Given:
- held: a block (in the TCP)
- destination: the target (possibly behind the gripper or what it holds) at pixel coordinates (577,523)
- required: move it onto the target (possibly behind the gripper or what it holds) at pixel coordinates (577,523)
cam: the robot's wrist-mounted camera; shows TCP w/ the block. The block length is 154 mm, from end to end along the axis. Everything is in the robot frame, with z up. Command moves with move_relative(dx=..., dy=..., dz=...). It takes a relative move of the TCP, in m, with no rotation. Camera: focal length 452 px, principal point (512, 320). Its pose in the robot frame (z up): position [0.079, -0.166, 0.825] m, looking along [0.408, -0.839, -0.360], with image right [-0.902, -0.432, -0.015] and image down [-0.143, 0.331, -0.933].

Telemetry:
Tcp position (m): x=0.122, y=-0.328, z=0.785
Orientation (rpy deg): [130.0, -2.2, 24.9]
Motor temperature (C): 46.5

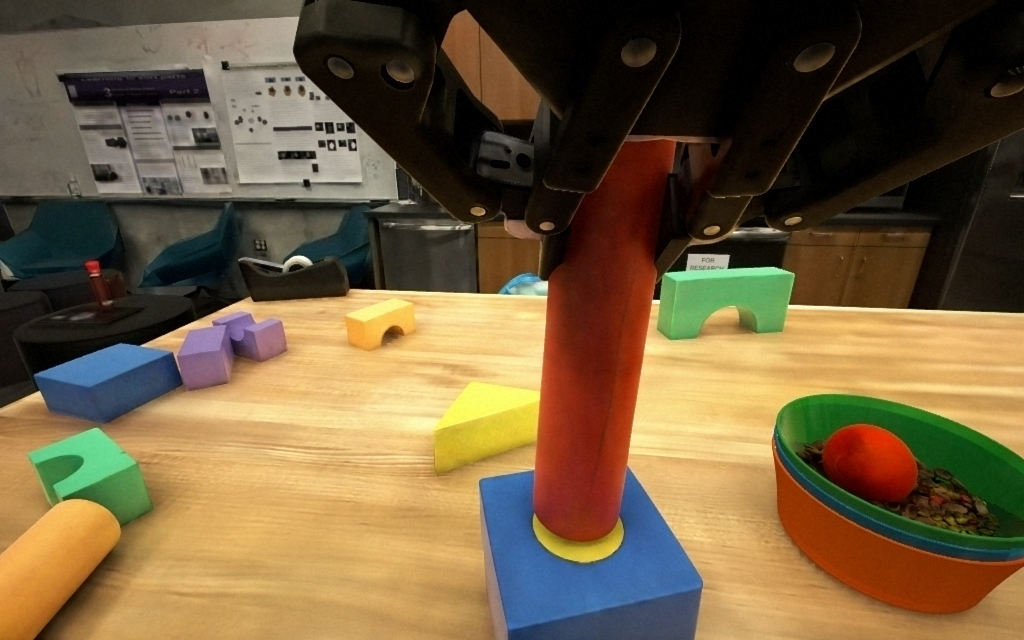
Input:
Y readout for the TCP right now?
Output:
-0.328

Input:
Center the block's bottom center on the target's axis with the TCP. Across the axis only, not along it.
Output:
move_relative(dx=-0.003, dy=0.005, dz=0.000)
